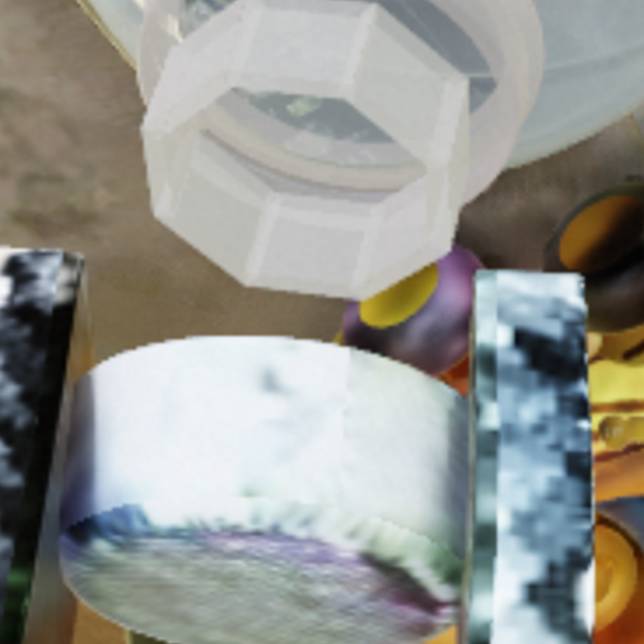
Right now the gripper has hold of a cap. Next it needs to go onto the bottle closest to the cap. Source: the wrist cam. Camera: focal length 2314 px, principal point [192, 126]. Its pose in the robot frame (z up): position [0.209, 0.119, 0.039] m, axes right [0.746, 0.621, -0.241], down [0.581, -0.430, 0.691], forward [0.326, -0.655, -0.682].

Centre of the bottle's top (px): [296, 190]
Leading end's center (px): [276, 429]
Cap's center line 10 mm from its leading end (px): [263, 581]
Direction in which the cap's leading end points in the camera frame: [0.10, -0.85, 0.52]
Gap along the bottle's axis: 14.3 mm
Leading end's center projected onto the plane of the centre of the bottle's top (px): [322, 263]
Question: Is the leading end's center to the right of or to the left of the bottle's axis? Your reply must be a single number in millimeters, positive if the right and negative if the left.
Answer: 3.0
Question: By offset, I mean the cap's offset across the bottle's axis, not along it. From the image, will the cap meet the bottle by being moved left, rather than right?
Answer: Yes
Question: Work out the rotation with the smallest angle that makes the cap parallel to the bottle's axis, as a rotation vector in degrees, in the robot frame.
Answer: [-5, -15, 0]
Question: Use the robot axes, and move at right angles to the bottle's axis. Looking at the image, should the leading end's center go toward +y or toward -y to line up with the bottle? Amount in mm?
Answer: +y, 3.8 mm
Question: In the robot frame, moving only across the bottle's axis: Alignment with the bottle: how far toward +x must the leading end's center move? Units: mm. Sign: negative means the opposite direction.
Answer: -5.8
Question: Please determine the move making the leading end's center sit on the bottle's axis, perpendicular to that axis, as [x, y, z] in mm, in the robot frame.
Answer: [-5.8, 3.8, 0.0]
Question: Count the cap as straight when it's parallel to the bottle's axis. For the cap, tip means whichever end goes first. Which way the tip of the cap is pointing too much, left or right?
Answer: It points too much to the left.
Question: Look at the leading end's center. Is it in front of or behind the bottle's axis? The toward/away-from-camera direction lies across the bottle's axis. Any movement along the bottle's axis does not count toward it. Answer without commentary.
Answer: Behind
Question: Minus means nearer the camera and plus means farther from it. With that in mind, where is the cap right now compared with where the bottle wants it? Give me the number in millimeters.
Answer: +6.3 mm
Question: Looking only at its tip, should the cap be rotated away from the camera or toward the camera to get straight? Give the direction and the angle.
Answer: Away from the camera, 12°
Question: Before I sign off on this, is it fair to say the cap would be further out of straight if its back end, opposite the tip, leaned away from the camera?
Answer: Yes
